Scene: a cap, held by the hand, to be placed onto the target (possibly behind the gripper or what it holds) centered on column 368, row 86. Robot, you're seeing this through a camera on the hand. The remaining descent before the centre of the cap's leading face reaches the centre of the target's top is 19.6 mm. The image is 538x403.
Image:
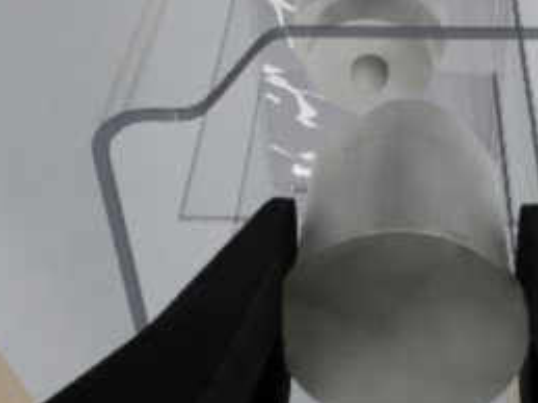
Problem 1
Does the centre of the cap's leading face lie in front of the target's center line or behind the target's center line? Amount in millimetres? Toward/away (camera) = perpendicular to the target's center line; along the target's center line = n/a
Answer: in front, 2 mm
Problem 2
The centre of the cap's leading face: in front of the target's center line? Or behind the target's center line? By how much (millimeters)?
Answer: in front, 2 mm
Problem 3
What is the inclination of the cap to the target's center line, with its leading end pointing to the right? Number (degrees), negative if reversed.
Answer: 1
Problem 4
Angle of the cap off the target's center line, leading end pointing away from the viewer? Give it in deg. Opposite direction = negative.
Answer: 12
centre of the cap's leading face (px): (404, 179)
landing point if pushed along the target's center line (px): (404, 75)
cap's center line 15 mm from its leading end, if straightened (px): (403, 280)
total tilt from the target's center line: 12°
